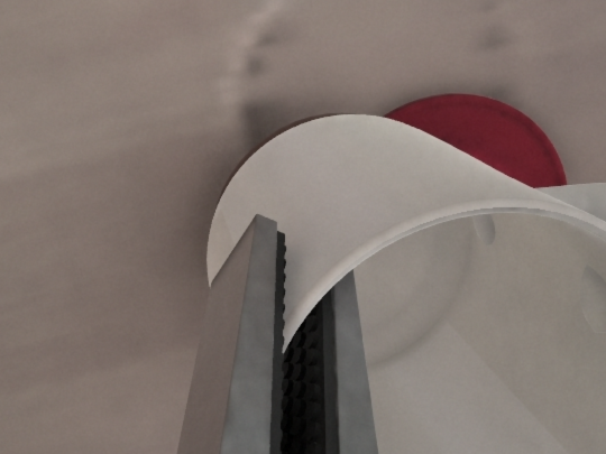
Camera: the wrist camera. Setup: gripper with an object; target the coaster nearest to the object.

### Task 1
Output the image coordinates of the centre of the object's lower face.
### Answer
[331, 233]
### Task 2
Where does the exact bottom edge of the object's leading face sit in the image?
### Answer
[327, 343]
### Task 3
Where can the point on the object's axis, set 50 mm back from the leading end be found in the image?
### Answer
[382, 295]
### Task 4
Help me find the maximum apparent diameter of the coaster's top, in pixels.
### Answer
269 px
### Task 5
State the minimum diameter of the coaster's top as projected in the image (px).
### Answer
232 px
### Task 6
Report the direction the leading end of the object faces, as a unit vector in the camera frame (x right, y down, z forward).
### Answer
[-0.16, -0.33, 0.93]
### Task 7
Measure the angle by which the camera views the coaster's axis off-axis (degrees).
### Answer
30°
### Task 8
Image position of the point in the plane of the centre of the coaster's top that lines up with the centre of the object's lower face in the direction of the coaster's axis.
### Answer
[321, 221]
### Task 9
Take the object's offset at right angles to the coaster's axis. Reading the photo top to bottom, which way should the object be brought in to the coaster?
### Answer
Toward the bottom
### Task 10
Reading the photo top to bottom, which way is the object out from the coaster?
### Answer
Toward the top
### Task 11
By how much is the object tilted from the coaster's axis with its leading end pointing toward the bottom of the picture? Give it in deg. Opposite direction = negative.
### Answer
0
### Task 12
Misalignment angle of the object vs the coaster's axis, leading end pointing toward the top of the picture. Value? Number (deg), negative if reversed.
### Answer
0
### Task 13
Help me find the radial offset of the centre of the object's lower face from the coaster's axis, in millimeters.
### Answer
43 mm
